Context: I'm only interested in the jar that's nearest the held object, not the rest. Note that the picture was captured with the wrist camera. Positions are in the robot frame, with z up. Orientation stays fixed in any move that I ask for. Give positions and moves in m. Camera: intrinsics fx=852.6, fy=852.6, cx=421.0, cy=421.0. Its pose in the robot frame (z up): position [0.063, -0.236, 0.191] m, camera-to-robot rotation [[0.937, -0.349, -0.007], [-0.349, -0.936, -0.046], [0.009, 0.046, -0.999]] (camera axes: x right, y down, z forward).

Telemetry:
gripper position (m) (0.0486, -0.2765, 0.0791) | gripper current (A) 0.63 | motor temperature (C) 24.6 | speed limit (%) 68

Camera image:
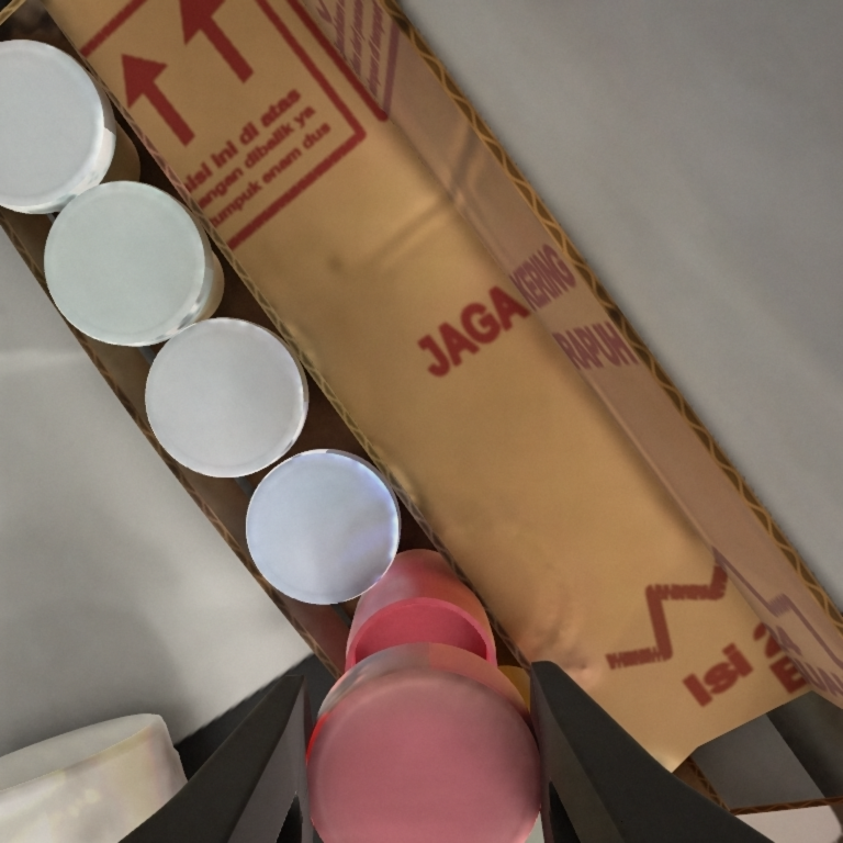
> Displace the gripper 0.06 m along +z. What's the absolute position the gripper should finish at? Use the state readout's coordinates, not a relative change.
(0.0486, -0.2765, 0.1391)
